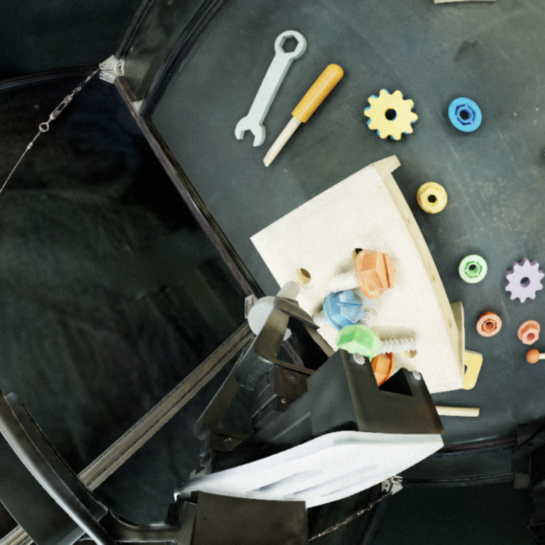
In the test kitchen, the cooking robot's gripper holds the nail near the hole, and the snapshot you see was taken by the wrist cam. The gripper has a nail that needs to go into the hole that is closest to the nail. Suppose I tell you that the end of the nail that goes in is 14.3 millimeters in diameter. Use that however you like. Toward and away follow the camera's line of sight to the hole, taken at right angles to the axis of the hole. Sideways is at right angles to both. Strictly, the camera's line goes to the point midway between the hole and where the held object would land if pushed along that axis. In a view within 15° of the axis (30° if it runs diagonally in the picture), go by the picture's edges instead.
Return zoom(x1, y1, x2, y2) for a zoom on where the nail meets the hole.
zoom(230, 220, 330, 320)
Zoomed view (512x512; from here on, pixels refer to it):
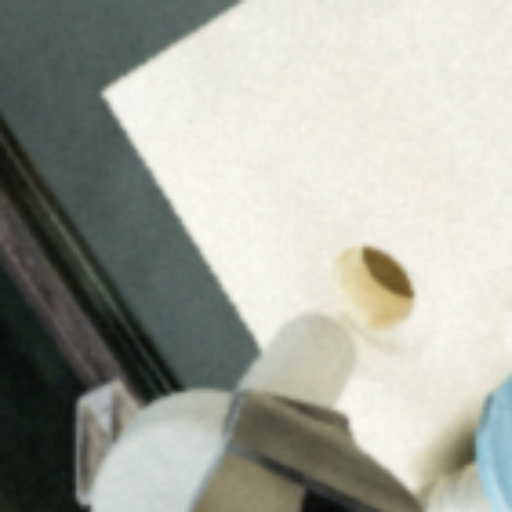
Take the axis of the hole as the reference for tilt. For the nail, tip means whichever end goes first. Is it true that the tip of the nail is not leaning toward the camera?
Yes
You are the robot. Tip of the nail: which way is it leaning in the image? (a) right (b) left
b
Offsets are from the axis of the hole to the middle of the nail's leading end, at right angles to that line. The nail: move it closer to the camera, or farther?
Closer
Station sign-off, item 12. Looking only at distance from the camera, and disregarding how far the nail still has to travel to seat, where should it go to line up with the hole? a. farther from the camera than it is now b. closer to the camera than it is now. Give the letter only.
b
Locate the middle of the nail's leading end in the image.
[316, 350]
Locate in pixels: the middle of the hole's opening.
[372, 288]
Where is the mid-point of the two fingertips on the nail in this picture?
[206, 505]
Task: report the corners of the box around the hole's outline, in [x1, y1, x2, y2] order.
[331, 247, 413, 329]
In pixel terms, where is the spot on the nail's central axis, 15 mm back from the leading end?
[289, 393]
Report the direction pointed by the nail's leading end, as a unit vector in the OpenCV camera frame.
[0.33, -0.38, 0.86]
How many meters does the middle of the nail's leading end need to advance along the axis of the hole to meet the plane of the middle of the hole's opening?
0.011 m
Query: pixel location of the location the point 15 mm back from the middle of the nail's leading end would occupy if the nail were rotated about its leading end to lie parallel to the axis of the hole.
[270, 397]
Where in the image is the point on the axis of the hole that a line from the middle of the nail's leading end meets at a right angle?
[342, 319]
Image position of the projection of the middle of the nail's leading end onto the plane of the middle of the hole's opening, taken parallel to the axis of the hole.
[346, 320]
